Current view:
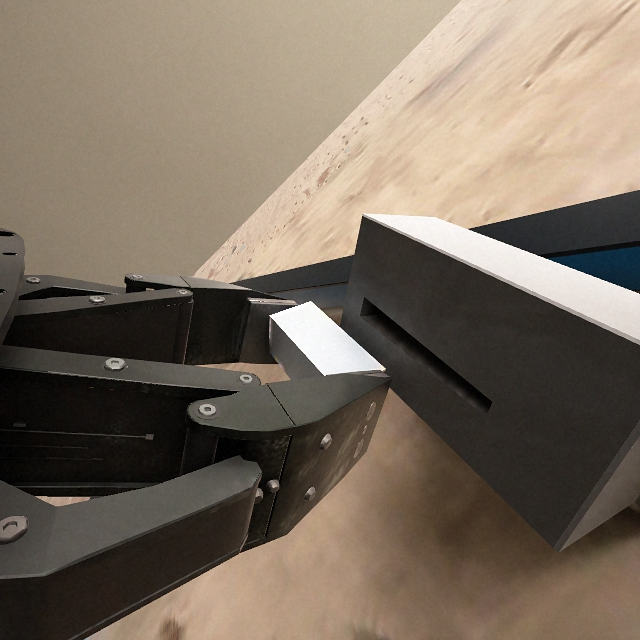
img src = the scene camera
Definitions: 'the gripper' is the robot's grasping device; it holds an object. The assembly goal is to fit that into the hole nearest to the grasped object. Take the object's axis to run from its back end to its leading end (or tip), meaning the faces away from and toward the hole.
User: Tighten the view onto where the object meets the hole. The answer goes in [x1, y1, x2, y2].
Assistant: [230, 180, 580, 530]
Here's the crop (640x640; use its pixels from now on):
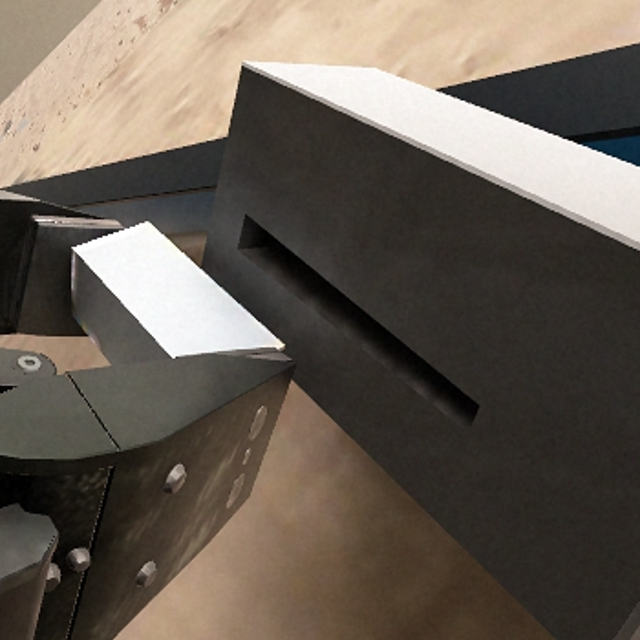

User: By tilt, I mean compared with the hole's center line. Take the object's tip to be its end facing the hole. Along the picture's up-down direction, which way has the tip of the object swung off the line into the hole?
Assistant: Upward

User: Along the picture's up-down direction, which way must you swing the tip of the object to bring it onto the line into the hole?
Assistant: Downward

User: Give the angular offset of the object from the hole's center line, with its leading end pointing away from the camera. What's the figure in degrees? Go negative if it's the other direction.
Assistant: -3.4

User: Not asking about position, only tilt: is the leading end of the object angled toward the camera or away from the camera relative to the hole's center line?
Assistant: toward

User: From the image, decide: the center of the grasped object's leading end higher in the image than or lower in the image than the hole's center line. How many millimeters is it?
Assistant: higher, 7.6 mm

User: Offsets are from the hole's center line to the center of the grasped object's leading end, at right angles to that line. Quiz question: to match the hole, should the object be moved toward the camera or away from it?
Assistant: Toward it

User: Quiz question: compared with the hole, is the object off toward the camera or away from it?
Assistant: Away from it
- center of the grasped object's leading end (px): (208, 277)
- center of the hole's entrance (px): (337, 303)
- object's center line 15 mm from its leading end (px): (139, 298)
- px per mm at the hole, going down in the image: 6.5
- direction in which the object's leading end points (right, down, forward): [0.87, -0.25, 0.44]
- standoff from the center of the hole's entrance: 3.0 mm
